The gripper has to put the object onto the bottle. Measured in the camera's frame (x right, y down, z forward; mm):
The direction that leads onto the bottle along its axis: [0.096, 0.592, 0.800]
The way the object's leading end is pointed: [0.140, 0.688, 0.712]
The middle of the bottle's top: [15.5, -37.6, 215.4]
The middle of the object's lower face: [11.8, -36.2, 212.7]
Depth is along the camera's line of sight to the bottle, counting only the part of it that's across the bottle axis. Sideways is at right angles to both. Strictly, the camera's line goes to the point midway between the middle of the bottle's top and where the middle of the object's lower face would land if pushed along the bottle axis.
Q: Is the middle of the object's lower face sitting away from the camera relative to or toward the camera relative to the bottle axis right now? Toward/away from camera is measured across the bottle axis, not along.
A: toward
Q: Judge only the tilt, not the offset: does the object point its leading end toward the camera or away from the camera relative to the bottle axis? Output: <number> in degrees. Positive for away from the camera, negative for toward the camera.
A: -7.4
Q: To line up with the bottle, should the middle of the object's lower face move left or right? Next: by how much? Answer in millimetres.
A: right, 4 mm
